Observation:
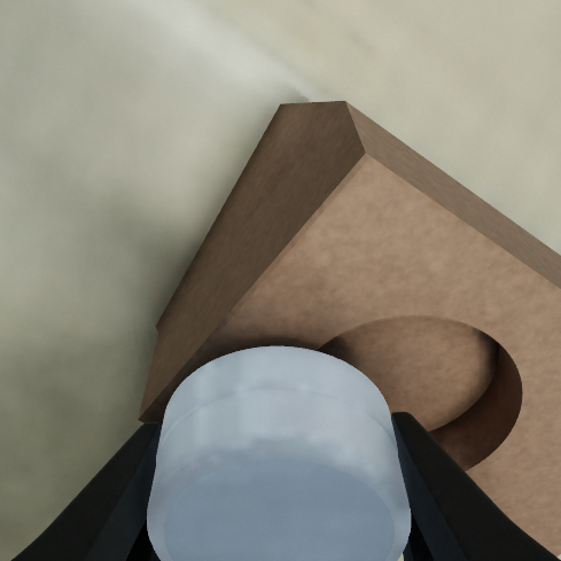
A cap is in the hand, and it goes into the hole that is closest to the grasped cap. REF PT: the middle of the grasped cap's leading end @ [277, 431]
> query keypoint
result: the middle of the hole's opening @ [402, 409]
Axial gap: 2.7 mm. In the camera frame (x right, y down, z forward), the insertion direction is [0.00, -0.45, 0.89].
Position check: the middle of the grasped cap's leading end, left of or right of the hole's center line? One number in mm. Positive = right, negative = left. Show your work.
Leading end at [277, 431], hole at [402, 409]
Gap along the axis ≈ 2.7 mm
Pushed straight in, it lands at [276, 419]
Its miss has a component of 126.3 px left
Scale that way ≈ 5.45 px/mm
Offset = 126.3 / 5.45 = 23.2 mm
So: -23.2
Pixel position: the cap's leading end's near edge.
[258, 344]
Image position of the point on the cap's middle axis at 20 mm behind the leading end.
[278, 537]
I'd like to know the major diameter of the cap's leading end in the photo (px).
227 px
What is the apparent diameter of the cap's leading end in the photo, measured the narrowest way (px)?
162 px
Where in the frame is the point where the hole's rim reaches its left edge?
[286, 423]
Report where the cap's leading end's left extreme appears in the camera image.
[166, 443]
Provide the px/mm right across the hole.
5.5
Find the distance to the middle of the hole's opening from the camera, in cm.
12.0 cm
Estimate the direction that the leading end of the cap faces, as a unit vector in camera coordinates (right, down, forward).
[0.01, -0.46, 0.89]
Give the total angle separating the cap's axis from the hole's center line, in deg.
1 degree
